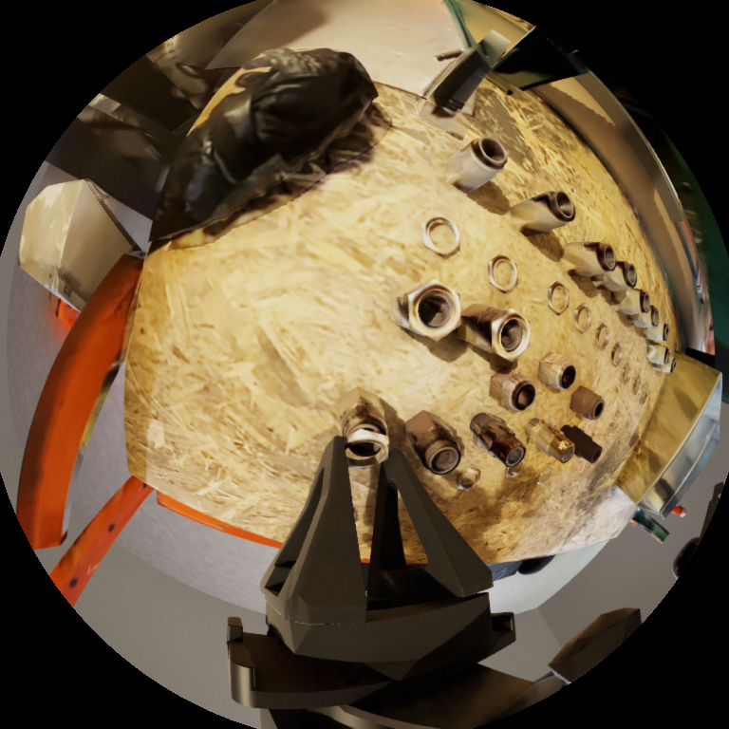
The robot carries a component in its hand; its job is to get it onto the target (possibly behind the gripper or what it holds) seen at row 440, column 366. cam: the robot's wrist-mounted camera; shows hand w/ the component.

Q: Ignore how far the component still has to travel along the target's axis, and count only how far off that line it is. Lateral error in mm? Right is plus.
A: -3.2 mm
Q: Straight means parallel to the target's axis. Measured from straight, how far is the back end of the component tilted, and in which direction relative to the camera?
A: 18.8°, away from the camera
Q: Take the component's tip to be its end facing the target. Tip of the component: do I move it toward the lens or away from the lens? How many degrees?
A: Away from the lens, 18.8°
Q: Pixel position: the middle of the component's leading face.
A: (362, 448)
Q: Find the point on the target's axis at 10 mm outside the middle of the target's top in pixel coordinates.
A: (369, 450)
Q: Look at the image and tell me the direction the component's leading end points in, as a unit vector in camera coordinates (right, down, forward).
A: [-0.12, -0.55, 0.83]
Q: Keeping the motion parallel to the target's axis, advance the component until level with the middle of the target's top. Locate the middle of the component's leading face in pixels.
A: (360, 440)
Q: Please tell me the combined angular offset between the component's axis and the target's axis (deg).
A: 19.1
